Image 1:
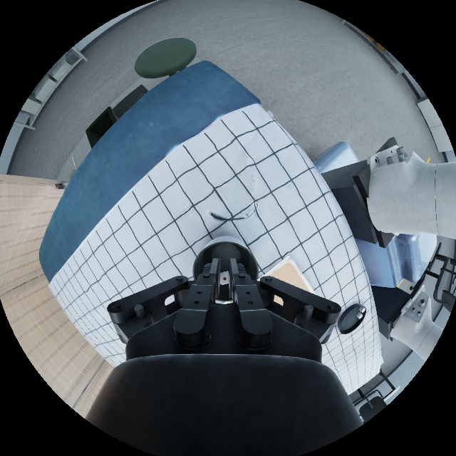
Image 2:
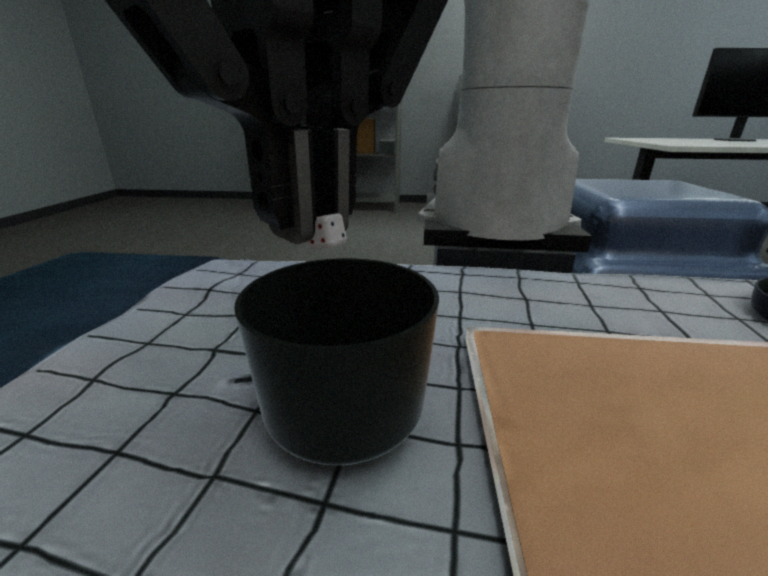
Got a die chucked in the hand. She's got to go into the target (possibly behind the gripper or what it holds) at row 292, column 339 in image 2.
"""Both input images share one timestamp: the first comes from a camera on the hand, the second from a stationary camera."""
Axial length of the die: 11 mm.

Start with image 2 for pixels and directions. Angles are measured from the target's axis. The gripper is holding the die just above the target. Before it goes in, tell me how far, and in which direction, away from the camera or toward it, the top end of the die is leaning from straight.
12 degrees, away from the camera
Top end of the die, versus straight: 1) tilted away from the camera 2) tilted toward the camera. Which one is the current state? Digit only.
1
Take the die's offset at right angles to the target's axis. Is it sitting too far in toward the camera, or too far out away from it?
Too far out away from it
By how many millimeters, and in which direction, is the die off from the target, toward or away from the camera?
3.2 mm away from the camera
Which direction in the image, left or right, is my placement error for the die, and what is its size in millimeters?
Left, 3.0 mm
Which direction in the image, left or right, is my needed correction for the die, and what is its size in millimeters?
Right, 3.0 mm
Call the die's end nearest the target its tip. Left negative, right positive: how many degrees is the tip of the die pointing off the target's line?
9°
